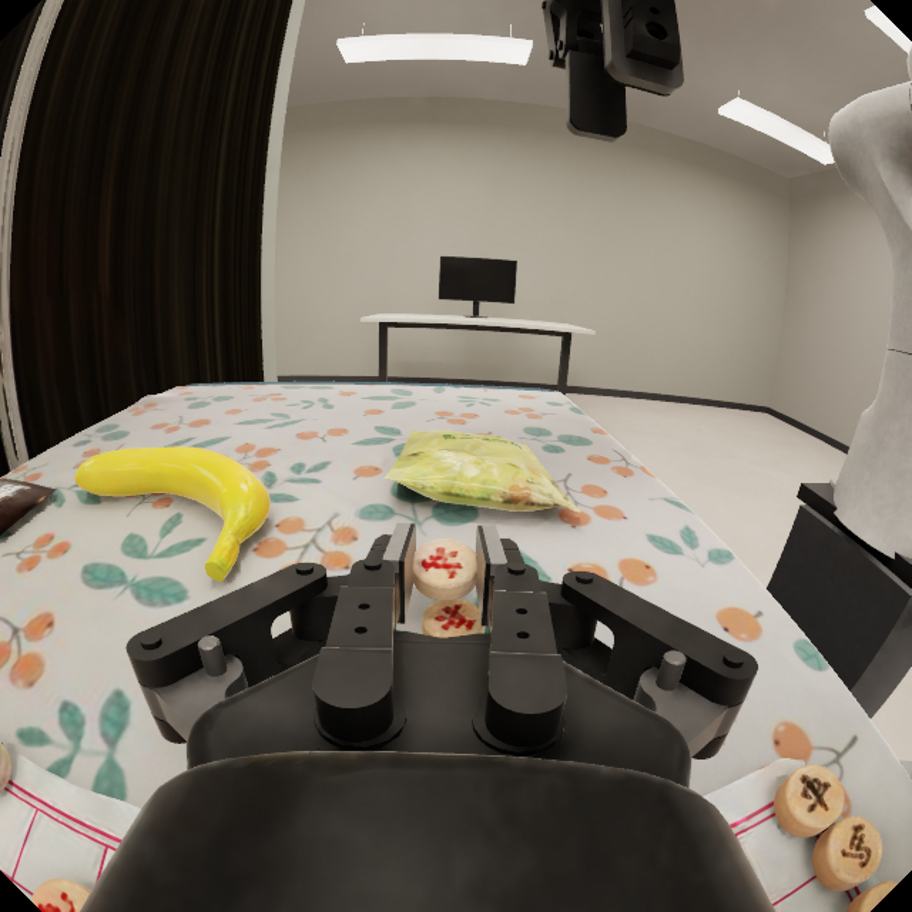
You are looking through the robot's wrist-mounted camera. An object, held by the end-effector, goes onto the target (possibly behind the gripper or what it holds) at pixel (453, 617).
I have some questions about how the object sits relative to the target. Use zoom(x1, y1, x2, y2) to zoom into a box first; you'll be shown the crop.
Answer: zoom(380, 540, 540, 700)
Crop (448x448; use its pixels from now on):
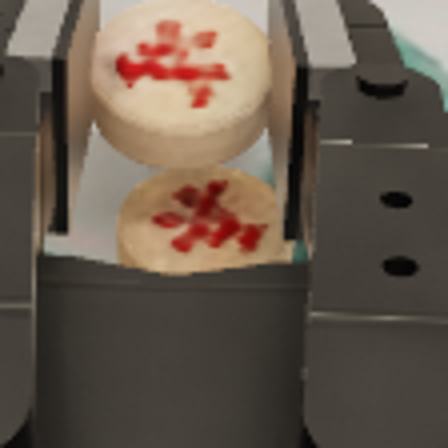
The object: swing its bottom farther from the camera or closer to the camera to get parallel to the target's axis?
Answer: closer
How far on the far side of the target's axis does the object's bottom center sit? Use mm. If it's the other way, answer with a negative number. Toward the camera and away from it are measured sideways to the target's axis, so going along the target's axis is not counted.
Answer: 5
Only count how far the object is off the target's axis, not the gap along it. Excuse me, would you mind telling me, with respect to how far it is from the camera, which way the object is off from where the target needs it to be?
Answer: Too far from the camera
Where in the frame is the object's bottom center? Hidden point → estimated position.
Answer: (180, 105)
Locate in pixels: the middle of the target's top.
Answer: (206, 216)
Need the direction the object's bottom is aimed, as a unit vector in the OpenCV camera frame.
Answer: [-0.03, 0.85, 0.52]
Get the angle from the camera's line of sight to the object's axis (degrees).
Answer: 42
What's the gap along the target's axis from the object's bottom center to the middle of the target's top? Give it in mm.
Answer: 16 mm
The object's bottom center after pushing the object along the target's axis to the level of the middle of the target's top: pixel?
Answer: (177, 192)
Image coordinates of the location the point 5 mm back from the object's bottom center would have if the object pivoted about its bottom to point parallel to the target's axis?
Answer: (182, 75)
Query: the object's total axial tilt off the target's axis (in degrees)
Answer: 10
